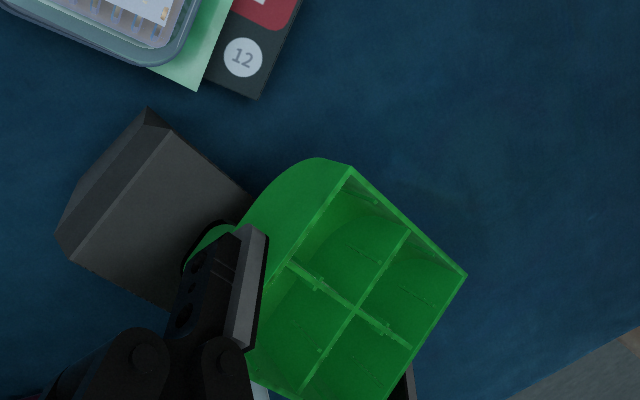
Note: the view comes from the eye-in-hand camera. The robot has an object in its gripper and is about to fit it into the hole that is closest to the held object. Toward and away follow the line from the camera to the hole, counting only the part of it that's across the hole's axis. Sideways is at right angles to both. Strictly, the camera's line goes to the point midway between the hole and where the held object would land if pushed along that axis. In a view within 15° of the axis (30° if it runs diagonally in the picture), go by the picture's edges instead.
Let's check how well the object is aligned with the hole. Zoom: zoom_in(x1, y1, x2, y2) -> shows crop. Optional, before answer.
zoom_in(90, 100, 390, 400)
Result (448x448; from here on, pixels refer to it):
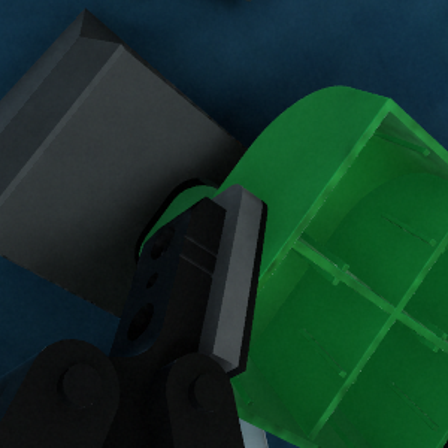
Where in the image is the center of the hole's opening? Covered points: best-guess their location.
(238, 267)
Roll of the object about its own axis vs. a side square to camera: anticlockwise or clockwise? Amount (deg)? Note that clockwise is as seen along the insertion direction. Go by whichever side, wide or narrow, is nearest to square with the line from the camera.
anticlockwise, 12.6 deg
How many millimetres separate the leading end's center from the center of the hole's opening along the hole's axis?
5 mm
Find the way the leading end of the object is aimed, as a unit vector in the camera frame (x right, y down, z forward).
[-0.46, -0.21, 0.86]
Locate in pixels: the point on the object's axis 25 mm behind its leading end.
(283, 311)
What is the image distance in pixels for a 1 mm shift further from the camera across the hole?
3.0
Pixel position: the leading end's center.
(247, 273)
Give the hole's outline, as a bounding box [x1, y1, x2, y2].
[134, 177, 322, 345]
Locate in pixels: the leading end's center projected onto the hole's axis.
(247, 273)
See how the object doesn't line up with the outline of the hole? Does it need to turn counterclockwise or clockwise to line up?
clockwise
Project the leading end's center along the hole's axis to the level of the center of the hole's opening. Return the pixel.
(238, 267)
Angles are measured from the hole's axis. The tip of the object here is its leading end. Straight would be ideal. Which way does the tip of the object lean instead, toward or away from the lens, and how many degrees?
Away from the lens, 6.7°
